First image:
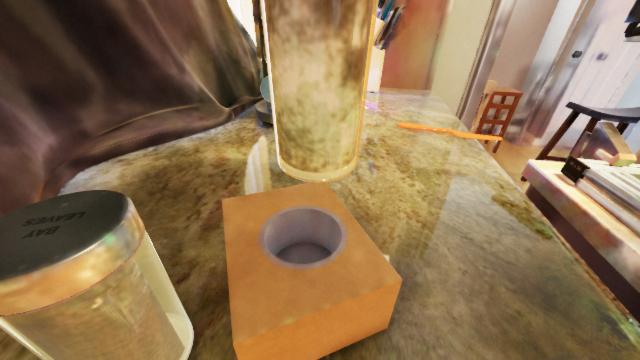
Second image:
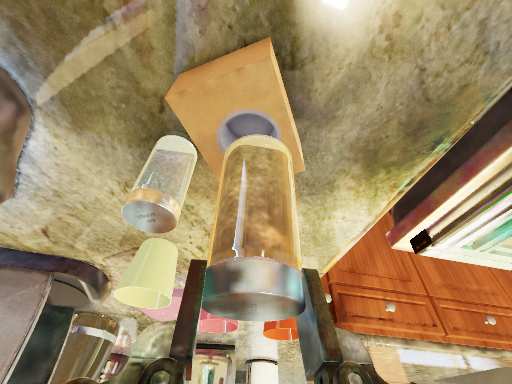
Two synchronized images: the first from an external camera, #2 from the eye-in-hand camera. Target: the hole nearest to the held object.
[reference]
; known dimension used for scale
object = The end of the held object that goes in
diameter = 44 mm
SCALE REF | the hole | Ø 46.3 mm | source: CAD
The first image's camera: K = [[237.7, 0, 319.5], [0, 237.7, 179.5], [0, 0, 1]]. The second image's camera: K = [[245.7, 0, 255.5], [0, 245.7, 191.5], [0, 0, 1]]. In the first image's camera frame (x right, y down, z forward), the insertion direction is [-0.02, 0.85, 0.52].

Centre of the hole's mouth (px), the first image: [303, 232]
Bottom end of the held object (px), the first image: [317, 161]
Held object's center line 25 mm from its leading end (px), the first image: [318, 118]
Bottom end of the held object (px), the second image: [258, 159]
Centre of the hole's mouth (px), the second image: [249, 139]
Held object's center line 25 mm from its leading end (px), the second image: [256, 188]
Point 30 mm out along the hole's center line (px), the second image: [247, 162]
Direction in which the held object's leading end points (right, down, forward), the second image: [0.03, -0.77, 0.64]
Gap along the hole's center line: 42 mm
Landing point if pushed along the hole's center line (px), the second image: [259, 126]
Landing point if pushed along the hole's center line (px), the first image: [316, 219]
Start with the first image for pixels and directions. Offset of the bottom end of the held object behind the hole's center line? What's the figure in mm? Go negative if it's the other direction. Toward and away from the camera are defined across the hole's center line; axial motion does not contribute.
+12
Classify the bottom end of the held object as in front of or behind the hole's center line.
Behind
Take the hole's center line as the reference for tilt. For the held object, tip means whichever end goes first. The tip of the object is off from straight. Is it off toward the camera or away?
away
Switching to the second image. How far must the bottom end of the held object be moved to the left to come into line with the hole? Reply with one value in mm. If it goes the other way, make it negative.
+7
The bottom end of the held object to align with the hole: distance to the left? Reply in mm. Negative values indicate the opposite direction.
+7
